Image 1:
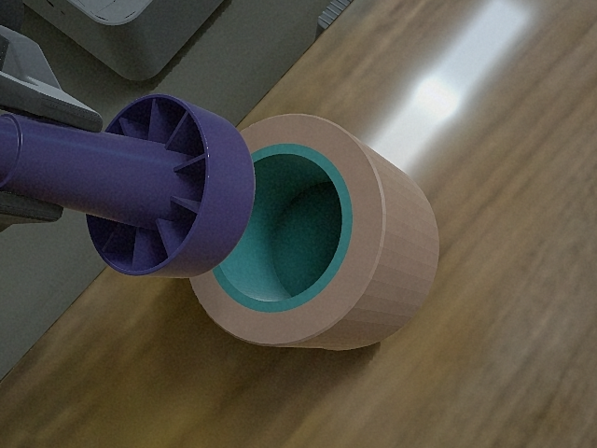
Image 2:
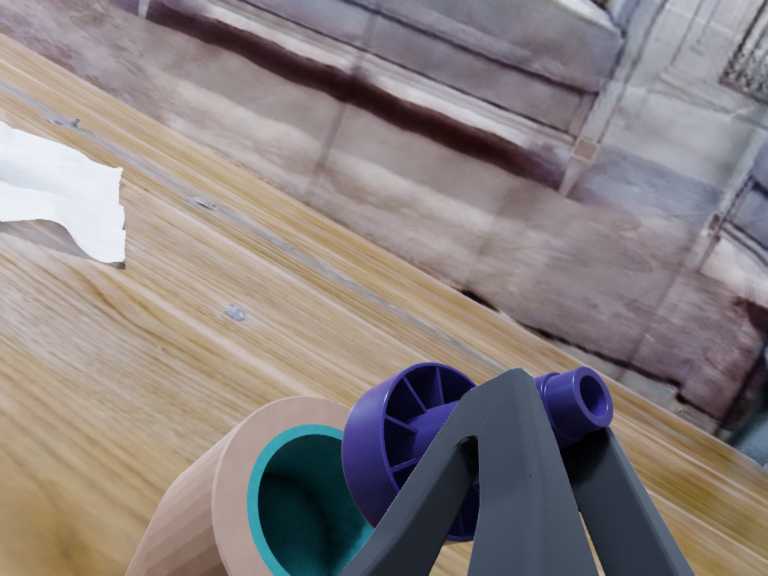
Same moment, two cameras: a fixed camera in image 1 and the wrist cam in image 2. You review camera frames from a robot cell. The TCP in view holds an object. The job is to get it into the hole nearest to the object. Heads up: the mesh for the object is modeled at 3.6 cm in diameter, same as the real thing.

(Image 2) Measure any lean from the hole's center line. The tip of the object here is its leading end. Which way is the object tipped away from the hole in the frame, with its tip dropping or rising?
rising
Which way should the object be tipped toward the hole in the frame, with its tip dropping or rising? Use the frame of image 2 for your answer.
dropping
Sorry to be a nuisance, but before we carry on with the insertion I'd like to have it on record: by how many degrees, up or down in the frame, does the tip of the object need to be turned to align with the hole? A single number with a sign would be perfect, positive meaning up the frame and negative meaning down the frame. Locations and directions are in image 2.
-7°
